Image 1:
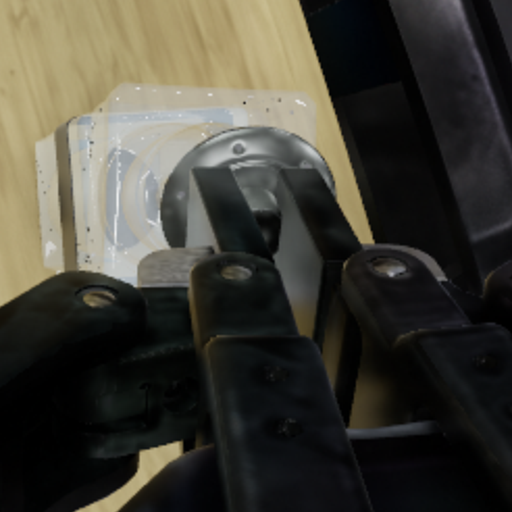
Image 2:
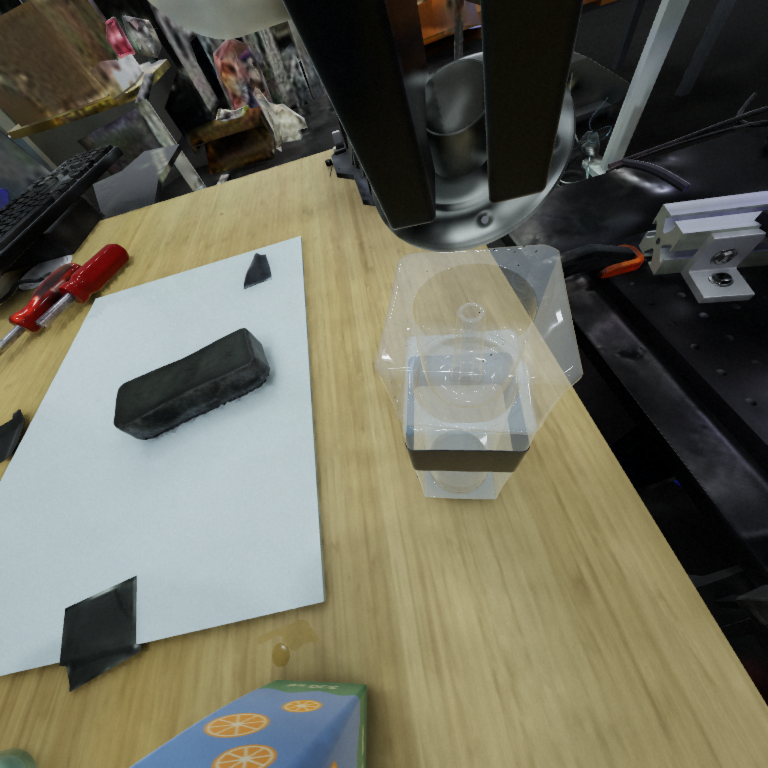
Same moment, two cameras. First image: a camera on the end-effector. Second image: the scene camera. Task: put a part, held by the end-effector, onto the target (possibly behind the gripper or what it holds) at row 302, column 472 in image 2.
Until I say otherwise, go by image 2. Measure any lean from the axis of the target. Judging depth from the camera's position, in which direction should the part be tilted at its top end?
Away from the camera's position
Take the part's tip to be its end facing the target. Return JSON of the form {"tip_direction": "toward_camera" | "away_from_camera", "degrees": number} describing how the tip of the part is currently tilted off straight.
{"tip_direction": "away_from_camera", "degrees": 29}
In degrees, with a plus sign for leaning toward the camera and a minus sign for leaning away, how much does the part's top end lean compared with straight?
+29°
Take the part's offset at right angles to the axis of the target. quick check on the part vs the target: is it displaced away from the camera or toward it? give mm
toward the camera, 2.7 mm
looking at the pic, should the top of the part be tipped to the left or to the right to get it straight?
right
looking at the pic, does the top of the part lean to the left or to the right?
left
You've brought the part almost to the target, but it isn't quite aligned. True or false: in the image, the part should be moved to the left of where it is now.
False
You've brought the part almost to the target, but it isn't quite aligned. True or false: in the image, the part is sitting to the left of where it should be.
True
